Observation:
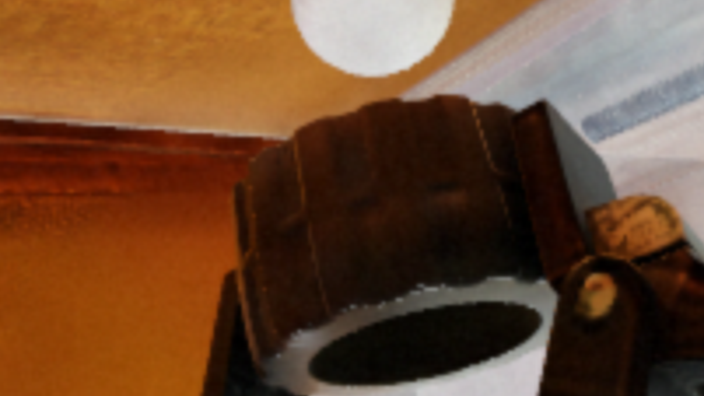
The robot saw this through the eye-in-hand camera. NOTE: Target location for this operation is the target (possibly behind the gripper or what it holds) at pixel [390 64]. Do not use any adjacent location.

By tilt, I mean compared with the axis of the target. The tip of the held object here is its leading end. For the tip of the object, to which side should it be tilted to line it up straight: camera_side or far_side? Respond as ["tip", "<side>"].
["tip", "camera_side"]
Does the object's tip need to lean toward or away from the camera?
It needs to lean toward the camera.
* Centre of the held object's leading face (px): (386, 179)
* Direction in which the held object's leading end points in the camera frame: [-0.16, -0.75, 0.64]
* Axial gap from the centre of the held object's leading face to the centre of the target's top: 25.2 mm
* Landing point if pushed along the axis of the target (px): (358, 65)
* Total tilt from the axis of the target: 8°
